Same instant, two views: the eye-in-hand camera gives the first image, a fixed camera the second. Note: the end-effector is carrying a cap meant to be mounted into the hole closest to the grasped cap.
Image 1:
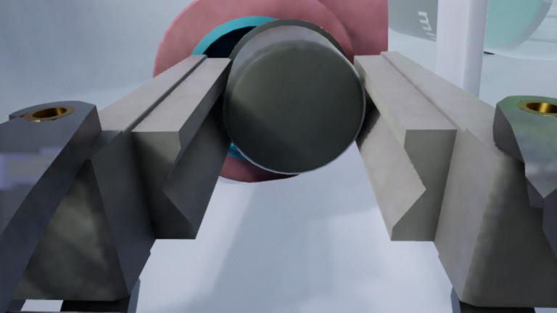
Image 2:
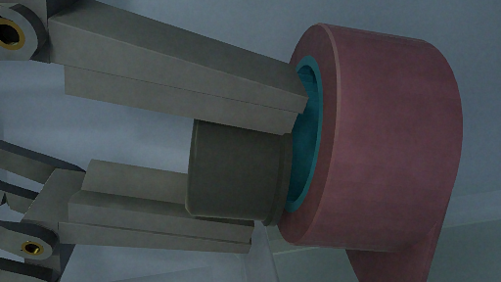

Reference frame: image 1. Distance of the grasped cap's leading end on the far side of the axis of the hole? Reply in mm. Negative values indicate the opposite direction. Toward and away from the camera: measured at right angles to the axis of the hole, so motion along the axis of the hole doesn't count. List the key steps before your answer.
Image 1: leading end at [287, 84], hole at [258, 95]
Image 2: leading end at [275, 164], hole at [294, 133]
Let g be the gap along the axis, d the offset away from image 1's camera, and s the offset to the right in image 1
s ≈ 9.3 mm
In image 1 it looks -3.2 mm out along the axis: 0.31 g + 0.94 d - 0.12 s = -3.2
In image 2 it looks 4.7 mm out along the axis: 0.97 g + 0.23 d + 0.11 s = 4.7
Solving: g = 4.7 mm, d = -3.8 mm
So: -3.8
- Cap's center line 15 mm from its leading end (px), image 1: [291, 100]
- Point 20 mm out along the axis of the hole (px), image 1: [258, 118]
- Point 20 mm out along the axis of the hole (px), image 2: [230, 126]
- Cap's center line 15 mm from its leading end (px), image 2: [227, 159]
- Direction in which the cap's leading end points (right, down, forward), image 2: [0.99, 0.10, 0.13]
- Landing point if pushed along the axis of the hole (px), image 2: [290, 165]
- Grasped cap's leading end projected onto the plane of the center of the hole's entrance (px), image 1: [286, 80]
